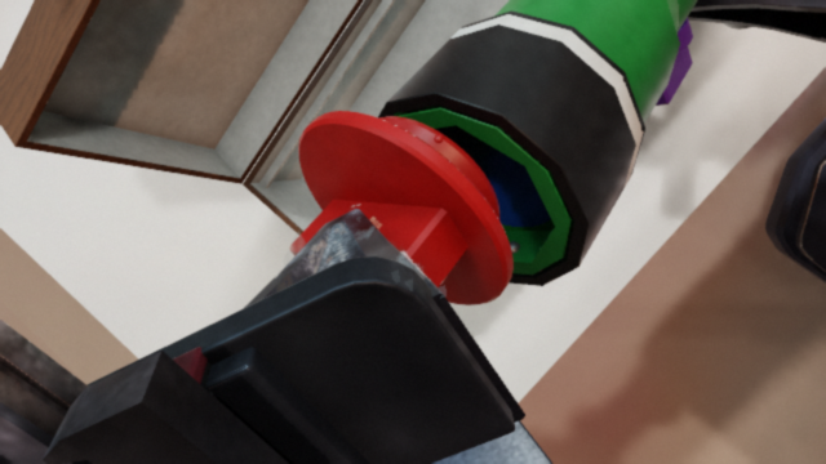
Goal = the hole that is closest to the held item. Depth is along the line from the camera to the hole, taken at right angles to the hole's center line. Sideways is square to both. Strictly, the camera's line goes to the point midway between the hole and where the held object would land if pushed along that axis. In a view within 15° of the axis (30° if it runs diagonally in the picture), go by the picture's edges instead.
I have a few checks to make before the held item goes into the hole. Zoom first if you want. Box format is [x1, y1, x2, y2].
[240, 10, 570, 340]
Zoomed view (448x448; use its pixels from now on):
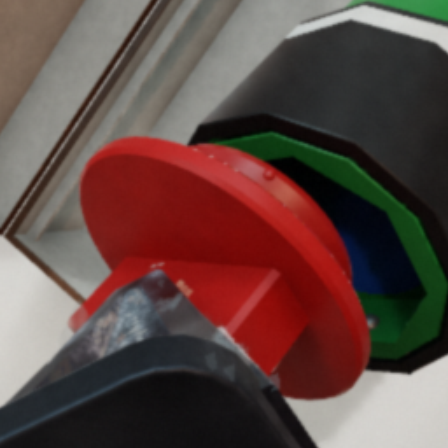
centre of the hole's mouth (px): [308, 257]
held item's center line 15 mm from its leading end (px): [206, 292]
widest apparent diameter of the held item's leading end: 234 px
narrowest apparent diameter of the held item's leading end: 119 px
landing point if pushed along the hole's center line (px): [270, 216]
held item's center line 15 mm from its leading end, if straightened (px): [208, 290]

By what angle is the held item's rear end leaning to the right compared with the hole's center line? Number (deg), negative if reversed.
0

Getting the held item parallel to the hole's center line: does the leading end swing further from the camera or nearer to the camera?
further

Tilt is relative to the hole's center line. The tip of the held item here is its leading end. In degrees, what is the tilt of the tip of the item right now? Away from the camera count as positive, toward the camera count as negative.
-4°

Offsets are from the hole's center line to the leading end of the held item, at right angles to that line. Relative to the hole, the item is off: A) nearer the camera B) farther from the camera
A

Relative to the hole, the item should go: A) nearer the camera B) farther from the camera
B
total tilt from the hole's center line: 4°
